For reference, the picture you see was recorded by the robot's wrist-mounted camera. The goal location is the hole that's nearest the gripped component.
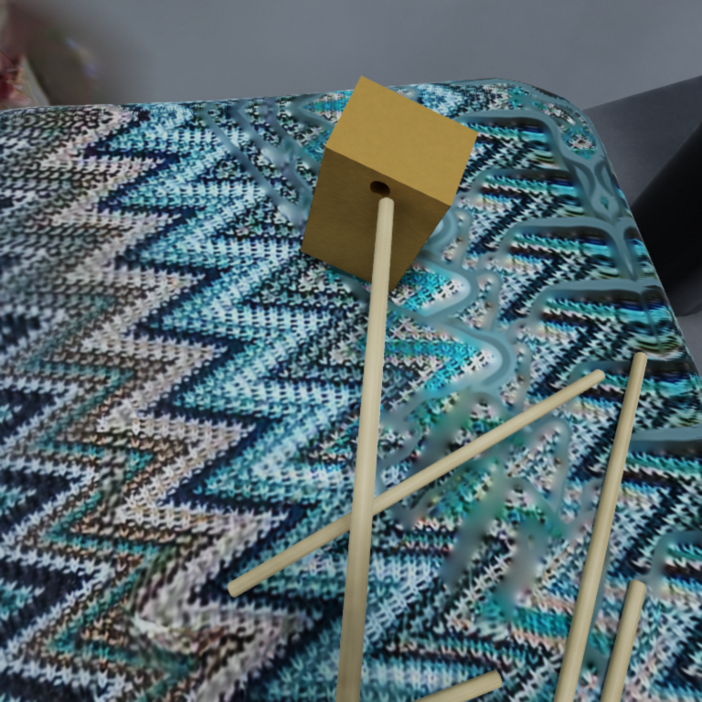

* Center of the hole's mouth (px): (380, 189)
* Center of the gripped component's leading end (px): (386, 201)
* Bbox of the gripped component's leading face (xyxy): [379, 195, 394, 206]
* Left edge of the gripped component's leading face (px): (379, 199)
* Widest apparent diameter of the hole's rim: 22 px
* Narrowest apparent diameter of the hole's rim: 14 px
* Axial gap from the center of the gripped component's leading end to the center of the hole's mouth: 3.0 mm
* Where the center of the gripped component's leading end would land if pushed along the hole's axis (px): (389, 195)
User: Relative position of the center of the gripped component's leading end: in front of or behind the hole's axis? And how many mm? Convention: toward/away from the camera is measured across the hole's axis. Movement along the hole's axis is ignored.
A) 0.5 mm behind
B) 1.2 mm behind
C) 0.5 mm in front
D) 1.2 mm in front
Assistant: B
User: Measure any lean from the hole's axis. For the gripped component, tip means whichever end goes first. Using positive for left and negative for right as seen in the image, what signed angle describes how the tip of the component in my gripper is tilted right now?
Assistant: 15°
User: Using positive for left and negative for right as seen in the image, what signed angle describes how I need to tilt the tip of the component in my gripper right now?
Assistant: -15°
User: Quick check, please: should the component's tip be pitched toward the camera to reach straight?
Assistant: Yes
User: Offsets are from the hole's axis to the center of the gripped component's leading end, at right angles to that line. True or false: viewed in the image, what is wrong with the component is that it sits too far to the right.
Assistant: True
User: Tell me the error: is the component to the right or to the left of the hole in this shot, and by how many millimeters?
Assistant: To the right, 4.3 millimeters
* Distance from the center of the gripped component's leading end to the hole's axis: 4.4 mm
